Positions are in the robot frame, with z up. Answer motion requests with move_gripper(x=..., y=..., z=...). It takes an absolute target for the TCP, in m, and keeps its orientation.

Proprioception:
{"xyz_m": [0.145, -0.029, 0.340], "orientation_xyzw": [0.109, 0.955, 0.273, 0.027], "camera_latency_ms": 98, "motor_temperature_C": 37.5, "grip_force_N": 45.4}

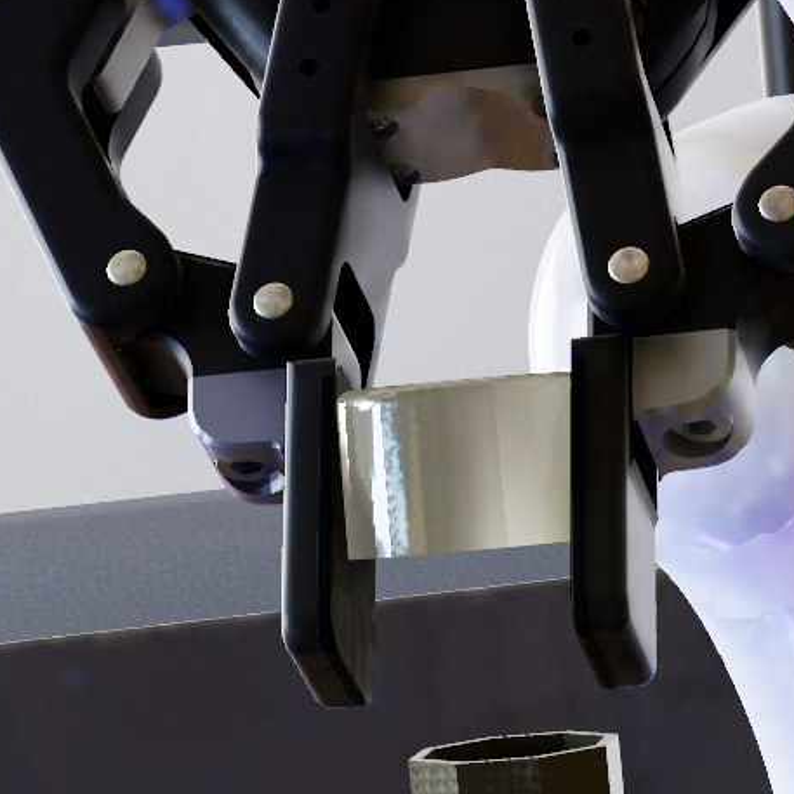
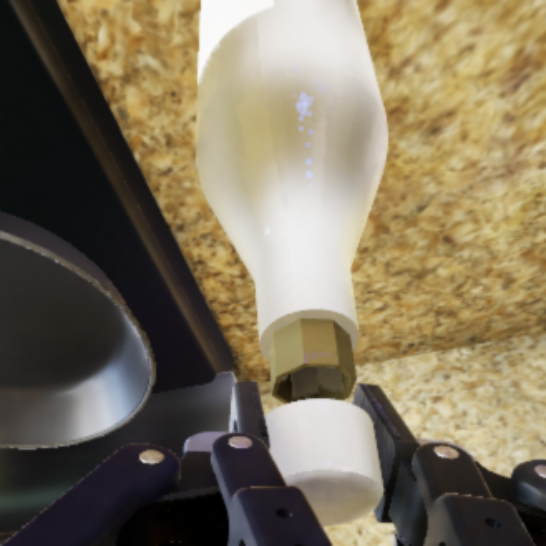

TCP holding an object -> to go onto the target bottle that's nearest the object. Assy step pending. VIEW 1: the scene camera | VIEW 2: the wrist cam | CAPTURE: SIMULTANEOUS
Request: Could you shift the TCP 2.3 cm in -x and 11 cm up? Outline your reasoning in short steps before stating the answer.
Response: Now at [0.145, -0.029, 0.340]
Move by [-0.023, 0.000, 0.110]
x: 0.145 - 0.023 = 0.122
y: -0.029 + 0.000 = -0.029
z: 0.340 + 0.110 = 0.450
So: move_gripper(x=0.122, y=-0.029, z=0.450)
